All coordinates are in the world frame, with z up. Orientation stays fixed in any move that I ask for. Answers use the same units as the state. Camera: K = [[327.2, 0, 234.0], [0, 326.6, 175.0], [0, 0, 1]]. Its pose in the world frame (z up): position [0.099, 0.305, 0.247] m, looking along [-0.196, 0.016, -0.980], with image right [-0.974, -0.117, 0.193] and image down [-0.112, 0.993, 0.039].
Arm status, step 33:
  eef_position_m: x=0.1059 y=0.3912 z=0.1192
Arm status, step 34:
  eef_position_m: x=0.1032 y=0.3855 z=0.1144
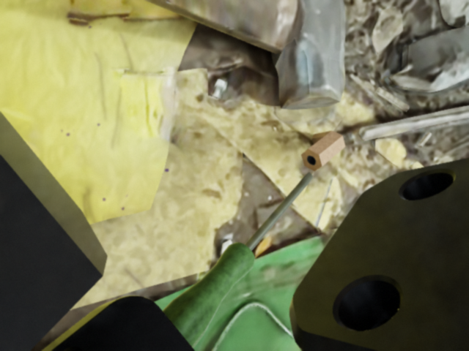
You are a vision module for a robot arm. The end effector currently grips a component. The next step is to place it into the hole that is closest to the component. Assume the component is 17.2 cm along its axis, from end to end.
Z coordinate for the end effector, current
0.1144 m
